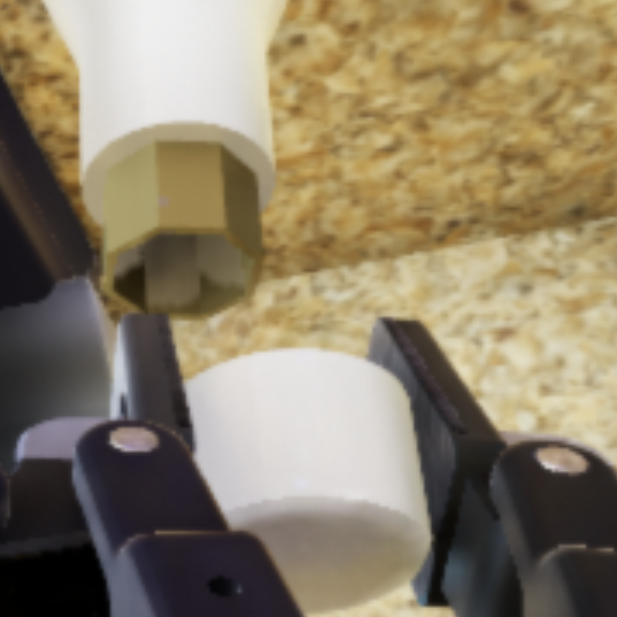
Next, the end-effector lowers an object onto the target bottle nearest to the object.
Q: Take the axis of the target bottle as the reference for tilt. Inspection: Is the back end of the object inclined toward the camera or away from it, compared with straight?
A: The back end is inclined 4° toward the camera.
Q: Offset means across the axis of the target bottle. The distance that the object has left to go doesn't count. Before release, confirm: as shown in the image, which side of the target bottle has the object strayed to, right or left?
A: Right
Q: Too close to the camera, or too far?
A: Too close.
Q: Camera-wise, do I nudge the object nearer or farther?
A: farther
